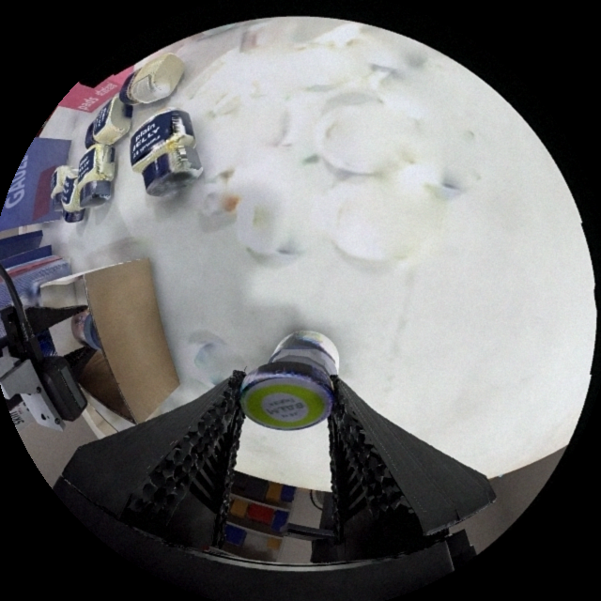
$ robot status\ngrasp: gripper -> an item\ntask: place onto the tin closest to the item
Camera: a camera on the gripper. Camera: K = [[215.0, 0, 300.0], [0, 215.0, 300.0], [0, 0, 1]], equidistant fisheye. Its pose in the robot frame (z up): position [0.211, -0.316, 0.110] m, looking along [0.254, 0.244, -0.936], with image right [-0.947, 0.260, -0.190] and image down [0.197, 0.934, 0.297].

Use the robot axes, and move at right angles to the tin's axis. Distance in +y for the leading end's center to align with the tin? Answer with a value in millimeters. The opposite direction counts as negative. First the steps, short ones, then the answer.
Move right ≈ 3.5 mm, along [-0.86, 0.50, 0.00]
Move away from the camera ≈ 5.8 mm, along [0.50, 0.86, 0.00]
y: 3.5 × 0.5 + 5.8 × 0.86 = 6.7 mm
Answer: +6.7
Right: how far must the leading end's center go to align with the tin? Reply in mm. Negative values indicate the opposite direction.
+3.5
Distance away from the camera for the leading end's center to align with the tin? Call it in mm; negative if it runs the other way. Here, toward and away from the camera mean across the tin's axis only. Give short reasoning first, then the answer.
Leading end at x=286, y=395, tin at x=298, y=383
Gap along the axis ≈ 16.8 mm
Pushed straight on, it lands at x=294, y=373
Its miss has a component of 8.6 px towards the camera
Scale that way ≈ 1.49 px/mm
Offset = 8.6 / 1.49 = 5.8 mm
Answer: +5.8
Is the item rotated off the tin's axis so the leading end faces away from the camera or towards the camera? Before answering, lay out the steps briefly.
Leading end at x=286, y=395
10 mm back along its center line: x=285, y=413
If it were straight, that would be at x=280, y=411
The difference has a component of 1.1 px away from the camera
At about 1.54 px/mm, that's 1.1 / 1.54 = 0.7 mm
Its tail end leans asin(0.7 / 10) = 4° that way, so its leading end points towards the camera
Answer: towards
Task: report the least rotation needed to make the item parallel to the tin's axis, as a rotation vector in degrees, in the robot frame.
[10, 8, 0]
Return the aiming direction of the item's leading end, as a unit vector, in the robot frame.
[0.15, -0.17, -0.98]
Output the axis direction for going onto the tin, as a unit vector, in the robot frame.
[0.00, 0.00, -1.00]
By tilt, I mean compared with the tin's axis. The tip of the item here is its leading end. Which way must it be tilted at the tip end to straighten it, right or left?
right
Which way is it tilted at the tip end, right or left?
left
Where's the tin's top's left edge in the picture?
x=266, y=372
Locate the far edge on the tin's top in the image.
x=290, y=405
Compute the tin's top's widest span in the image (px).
68 px
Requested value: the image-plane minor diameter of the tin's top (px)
50 px
